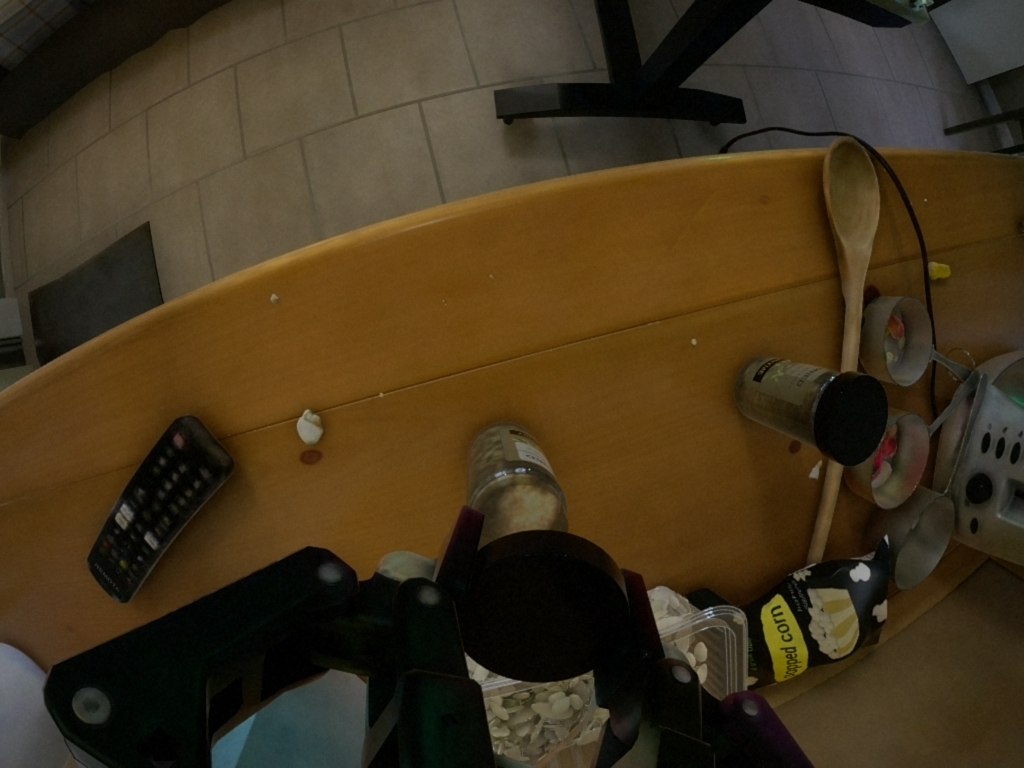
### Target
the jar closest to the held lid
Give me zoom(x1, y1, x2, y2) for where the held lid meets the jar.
zoom(370, 370, 700, 700)
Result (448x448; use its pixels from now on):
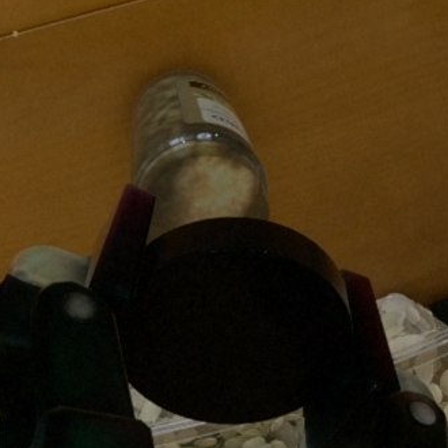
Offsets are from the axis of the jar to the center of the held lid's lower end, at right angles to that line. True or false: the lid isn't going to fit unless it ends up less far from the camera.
False
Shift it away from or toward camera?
Away
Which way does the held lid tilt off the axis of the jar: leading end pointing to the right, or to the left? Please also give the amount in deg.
right, 9°
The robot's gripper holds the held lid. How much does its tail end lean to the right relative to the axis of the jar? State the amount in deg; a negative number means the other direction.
-9
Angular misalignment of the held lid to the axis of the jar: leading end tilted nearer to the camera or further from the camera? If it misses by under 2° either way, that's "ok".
ok
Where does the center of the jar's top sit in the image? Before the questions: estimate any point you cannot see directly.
(204, 217)
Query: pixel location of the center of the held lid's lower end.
(232, 311)
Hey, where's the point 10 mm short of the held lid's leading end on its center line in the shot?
(231, 346)
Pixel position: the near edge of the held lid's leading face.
(208, 216)
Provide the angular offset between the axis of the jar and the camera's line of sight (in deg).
28°
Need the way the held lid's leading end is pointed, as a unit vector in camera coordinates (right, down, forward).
[0.07, -0.22, 0.97]
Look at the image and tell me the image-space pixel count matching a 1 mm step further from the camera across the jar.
3.2
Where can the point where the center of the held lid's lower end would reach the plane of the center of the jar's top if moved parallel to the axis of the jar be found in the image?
(202, 192)
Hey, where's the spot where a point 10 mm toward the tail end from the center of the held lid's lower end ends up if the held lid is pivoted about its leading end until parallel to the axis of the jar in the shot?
(240, 344)
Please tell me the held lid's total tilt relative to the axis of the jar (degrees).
9°
